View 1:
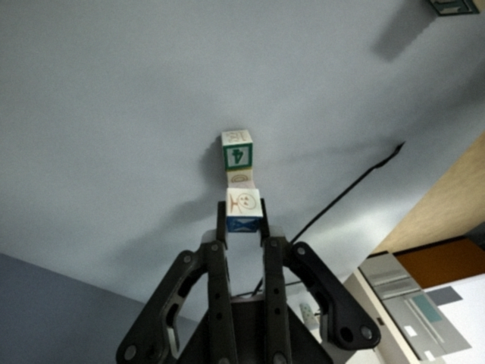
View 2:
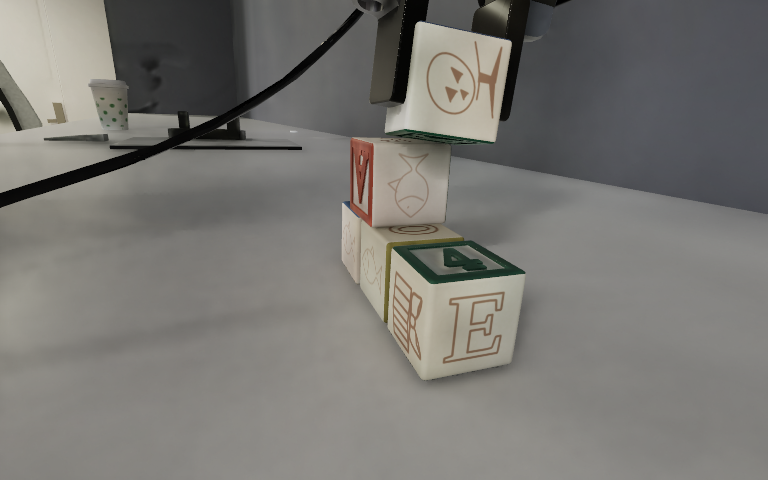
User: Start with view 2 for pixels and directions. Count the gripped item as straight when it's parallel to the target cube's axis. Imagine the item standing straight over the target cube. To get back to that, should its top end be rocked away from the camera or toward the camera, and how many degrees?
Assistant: Toward the camera, 7.3 degrees.
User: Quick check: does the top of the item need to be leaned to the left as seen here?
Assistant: Yes.
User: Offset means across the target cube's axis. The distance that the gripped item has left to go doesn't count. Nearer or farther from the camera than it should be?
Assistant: farther
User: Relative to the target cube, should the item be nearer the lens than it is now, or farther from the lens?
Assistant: Nearer
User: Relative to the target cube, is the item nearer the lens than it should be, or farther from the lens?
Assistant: Farther
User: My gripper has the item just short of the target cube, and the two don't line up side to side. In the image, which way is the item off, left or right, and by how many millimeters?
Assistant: Right, 3.5 mm
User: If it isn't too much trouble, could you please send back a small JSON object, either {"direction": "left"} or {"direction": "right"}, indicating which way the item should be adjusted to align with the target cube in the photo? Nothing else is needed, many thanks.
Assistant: {"direction": "left"}
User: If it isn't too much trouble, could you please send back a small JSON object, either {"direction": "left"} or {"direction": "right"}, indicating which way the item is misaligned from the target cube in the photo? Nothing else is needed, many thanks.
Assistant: {"direction": "right"}
